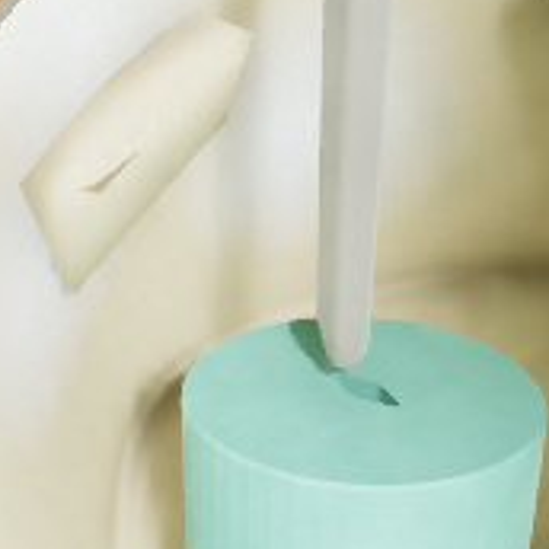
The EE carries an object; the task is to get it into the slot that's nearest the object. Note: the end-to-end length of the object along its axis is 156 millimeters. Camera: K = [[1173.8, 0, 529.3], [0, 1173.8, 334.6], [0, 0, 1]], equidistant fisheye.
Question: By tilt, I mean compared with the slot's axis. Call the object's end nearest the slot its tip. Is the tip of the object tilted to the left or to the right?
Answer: The tip is tilted to the right.
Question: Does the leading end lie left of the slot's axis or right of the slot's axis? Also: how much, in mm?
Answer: 3.2 mm left
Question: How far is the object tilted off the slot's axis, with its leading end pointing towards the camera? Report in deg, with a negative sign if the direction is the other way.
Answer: -8
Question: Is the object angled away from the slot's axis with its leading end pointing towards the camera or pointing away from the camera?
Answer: Away
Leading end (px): (341, 364)
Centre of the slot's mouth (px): (365, 389)
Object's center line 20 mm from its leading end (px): (344, 216)
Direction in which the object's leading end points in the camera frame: [-0.10, 0.84, 0.53]
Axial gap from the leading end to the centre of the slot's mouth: 4.2 mm
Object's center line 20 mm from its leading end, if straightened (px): (350, 207)
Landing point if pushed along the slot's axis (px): (339, 394)
